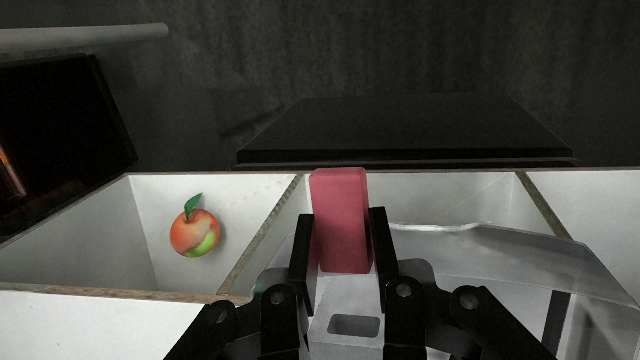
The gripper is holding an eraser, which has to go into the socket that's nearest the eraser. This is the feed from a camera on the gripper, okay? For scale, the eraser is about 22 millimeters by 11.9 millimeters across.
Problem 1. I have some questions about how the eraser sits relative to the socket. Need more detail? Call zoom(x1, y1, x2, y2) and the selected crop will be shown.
zoom(200, 50, 510, 360)
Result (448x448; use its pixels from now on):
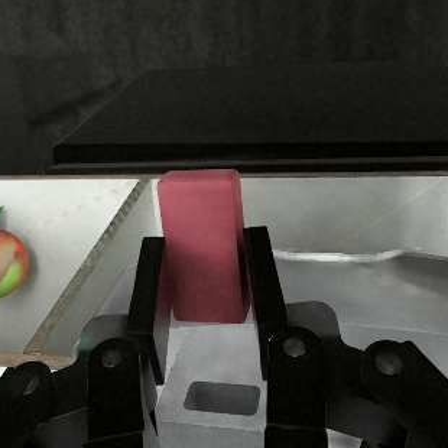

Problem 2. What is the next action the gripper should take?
Swing the eraser's tail end 4.1 degrees closer to the camera, pivoting on its leading end. Shift the eraser 7 mm farther from the camera. Then slide it straight in.

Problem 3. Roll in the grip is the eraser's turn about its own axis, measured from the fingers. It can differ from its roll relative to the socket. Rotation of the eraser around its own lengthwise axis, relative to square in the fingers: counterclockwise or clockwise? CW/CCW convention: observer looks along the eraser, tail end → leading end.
Clockwise

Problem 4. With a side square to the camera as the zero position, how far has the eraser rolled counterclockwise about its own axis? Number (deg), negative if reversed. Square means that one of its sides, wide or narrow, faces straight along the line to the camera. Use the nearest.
-15.9
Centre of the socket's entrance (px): [222, 397]
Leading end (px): [212, 315]
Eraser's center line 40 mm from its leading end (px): [199, 187]
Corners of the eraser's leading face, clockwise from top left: [183, 304], [251, 306], [245, 326], [173, 323]
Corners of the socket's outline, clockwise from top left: [191, 380], [261, 386], [256, 416], [181, 409]
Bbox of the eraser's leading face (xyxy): [173, 304, 251, 326]
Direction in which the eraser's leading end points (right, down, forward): [0.12, 0.95, 0.29]
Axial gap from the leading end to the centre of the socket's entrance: 36 mm
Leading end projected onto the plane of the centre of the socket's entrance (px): [223, 412]
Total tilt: 4.1 degrees
